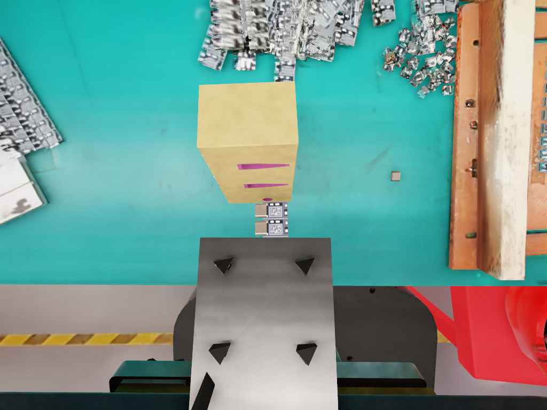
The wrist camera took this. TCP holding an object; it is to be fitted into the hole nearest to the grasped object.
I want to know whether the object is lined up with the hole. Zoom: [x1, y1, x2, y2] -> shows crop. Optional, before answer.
[210, 170, 310, 270]
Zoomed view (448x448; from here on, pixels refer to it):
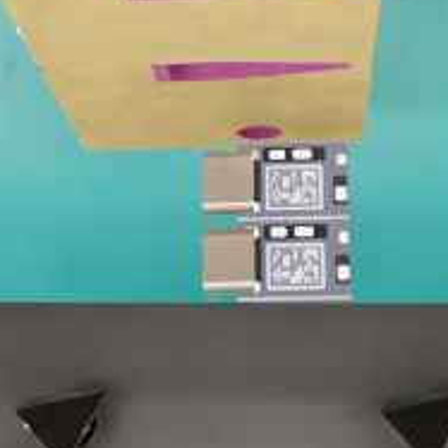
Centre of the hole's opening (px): (251, 69)
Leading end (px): (275, 143)
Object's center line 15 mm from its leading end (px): (278, 250)
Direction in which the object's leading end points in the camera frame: [-0.03, -0.96, 0.28]
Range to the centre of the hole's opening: 19.1 cm
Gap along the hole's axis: 11.5 mm
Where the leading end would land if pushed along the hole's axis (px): (272, 64)
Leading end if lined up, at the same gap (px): (253, 147)
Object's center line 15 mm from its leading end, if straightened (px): (278, 250)
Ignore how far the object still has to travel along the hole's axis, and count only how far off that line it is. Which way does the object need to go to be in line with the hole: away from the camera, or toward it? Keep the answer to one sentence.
It needs to go away from the camera.
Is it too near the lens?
Yes
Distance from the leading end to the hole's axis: 3.4 mm
